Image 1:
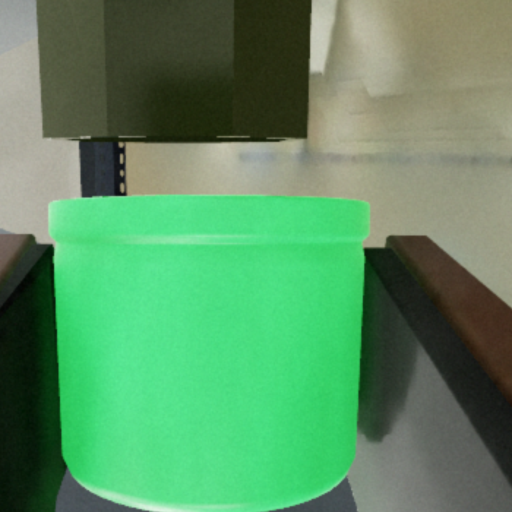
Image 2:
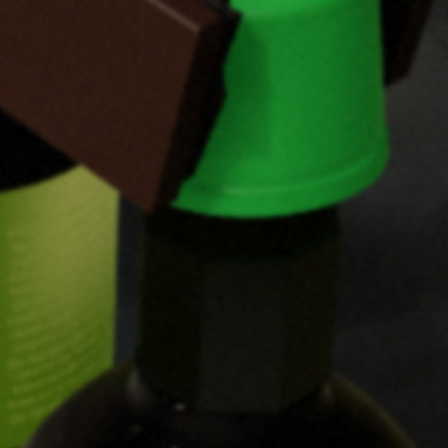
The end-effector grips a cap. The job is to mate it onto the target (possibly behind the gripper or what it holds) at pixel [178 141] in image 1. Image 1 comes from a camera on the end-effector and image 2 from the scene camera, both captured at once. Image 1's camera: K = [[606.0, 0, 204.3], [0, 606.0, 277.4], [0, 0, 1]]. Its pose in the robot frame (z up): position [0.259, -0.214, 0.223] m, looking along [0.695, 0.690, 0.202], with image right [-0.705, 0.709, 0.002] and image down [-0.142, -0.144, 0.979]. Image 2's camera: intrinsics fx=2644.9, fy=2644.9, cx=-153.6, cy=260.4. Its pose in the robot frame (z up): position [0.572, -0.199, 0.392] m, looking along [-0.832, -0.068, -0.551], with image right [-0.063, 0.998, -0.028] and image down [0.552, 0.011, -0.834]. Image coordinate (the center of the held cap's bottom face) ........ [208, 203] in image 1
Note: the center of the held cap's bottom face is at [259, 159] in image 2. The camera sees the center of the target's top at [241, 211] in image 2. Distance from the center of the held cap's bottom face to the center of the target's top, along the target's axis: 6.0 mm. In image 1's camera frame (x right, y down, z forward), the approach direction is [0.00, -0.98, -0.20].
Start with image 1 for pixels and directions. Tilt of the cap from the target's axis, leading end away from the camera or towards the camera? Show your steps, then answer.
If it were straight, the cap would be seen about 95° from end-on
It's seen about 87° from end-on
Its tail end leans 95 - 87 = 8° towards the camera, so its leading end points away from the camera
Final answer: Away

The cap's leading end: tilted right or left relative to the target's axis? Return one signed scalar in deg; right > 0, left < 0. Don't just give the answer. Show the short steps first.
Leading end at [208, 203]
20 mm back along its center line: [208, 405]
If it were straight, that would be at [209, 397]
The difference has a component of 0.9 px left
At about 9.83 px/mm, that's 0.9 / 9.83 = 0.1 mm
Its tail end leans asin(0.1 / 20) = 0° that way
Final answer: 0

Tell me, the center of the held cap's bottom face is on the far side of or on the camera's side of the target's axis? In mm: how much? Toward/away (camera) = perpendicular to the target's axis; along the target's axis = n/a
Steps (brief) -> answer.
Image 1: leading end at [208, 203], target at [178, 141]
Image 2: leading end at [259, 159], target at [241, 211]
Let g be the gap along the axis, d the offset away from image 1's camera, and s the offset to the right in image 1
s ≈ 2.9 mm
In image 1 it looks 6.0 mm out along the axis: 1.0 g + 0.02 d = 6.0
In image 2 it looks 1.7 mm across the axis (right is positive): 0.76 d + 0.65 s = 1.7
Solving: g = 6.0 mm, d = -0.2 mm
Final answer: Camera's side, 0.2 mm
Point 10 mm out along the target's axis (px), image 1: [179, 244]
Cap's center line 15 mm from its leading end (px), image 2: [253, 43]
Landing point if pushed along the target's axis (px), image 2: [256, 201]
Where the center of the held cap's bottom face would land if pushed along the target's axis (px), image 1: [208, 140]

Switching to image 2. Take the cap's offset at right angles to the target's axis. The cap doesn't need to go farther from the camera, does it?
No, it doesn't.
